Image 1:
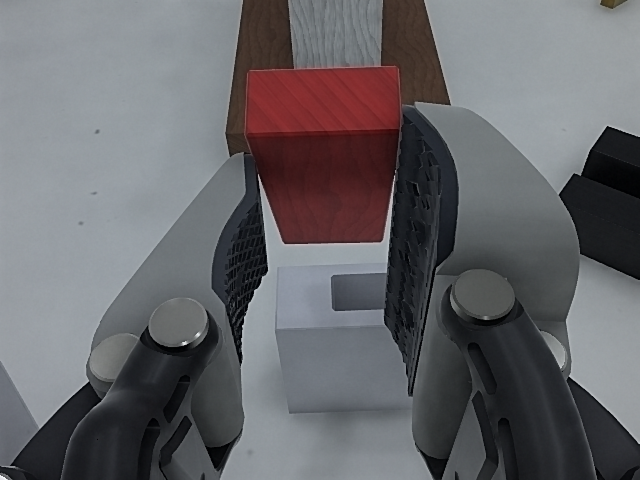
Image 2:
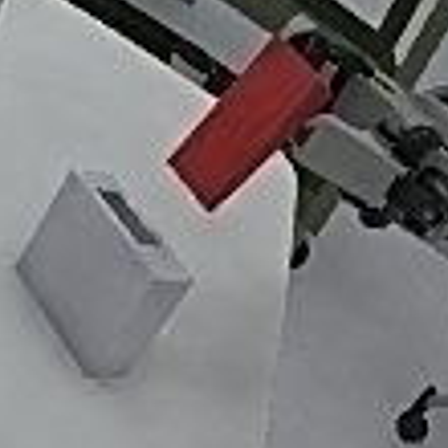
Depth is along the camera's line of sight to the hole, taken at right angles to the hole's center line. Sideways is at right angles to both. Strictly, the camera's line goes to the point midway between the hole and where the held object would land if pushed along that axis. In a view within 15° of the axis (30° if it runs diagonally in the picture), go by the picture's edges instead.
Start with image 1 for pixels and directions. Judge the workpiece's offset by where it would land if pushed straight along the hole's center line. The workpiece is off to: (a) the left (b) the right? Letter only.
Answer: a
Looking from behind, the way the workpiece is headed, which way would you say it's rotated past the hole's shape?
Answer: Clockwise.
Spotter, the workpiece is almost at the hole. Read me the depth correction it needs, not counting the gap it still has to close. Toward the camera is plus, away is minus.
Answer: -2.8 mm
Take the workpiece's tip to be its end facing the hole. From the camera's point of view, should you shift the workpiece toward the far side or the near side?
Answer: The far side
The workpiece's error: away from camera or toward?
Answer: Toward the camera.
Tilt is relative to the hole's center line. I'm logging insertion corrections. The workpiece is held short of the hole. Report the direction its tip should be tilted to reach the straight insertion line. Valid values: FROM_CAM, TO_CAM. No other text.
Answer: TO_CAM
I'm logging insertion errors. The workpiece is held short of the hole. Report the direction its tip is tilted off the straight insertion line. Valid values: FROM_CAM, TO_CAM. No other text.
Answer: FROM_CAM
